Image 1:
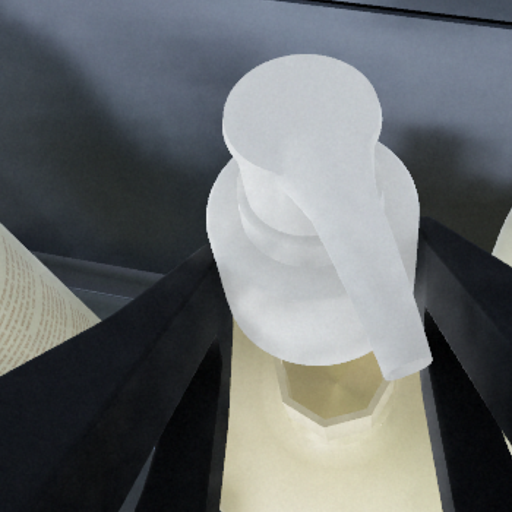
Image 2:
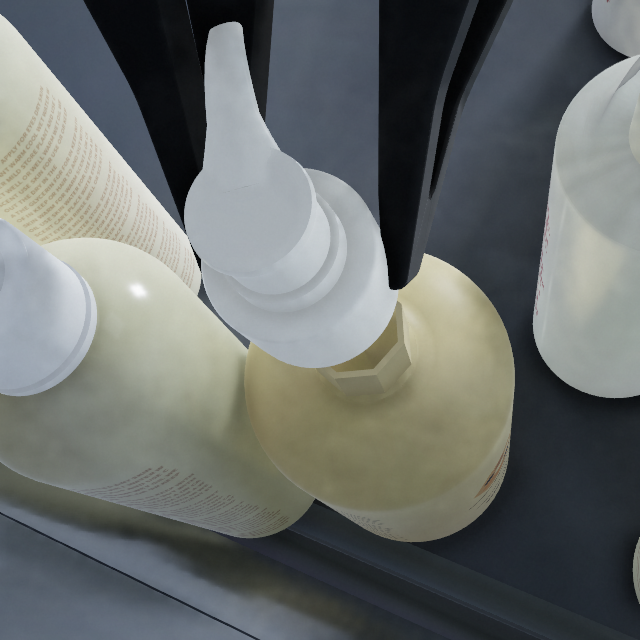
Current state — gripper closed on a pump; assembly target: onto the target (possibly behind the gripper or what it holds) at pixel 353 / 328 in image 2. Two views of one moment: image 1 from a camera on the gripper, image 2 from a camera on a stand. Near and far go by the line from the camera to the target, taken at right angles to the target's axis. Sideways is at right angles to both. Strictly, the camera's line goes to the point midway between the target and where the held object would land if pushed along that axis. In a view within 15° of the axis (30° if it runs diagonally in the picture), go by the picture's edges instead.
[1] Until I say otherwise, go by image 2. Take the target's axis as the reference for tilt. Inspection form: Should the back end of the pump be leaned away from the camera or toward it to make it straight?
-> The back end should be leaned 5° away from the camera.
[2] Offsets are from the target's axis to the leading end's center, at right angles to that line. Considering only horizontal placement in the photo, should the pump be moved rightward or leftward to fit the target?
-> It should be moved rightward.
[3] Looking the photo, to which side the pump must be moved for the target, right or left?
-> Right
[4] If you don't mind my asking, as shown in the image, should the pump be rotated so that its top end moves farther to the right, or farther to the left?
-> Its top end should move 4° farther to the right.
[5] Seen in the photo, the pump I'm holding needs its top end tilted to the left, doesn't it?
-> No
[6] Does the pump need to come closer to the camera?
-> No.
